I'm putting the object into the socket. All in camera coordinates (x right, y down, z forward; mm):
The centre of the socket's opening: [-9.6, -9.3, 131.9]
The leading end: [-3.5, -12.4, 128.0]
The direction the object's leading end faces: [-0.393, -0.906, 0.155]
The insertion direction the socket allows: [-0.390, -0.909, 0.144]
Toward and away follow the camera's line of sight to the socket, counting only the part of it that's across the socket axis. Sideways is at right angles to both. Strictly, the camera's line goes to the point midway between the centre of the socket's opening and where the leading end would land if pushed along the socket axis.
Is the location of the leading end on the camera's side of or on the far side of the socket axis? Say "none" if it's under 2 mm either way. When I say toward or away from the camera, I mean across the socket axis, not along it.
camera's side
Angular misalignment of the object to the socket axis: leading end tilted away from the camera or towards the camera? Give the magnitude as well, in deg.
1 degree away
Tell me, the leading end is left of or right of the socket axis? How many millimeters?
6.8 mm right
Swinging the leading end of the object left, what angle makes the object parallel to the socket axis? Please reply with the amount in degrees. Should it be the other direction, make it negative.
0
